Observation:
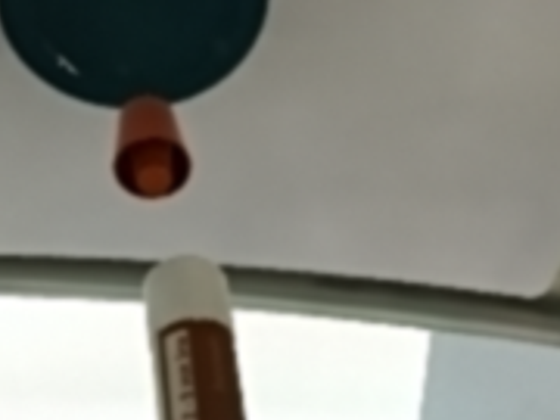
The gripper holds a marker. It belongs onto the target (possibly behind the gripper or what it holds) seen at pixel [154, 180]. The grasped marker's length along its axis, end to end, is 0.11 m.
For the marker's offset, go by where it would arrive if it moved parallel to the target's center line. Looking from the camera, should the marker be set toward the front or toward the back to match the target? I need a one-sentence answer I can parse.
It should be set toward the front.

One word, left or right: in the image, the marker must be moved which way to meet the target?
left

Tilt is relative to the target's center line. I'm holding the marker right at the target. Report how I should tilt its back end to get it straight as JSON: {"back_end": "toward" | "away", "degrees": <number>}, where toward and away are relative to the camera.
{"back_end": "toward", "degrees": 8}

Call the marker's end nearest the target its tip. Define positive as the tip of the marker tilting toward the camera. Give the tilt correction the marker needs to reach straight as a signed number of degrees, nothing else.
-8

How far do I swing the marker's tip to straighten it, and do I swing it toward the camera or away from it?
8°, away from the camera
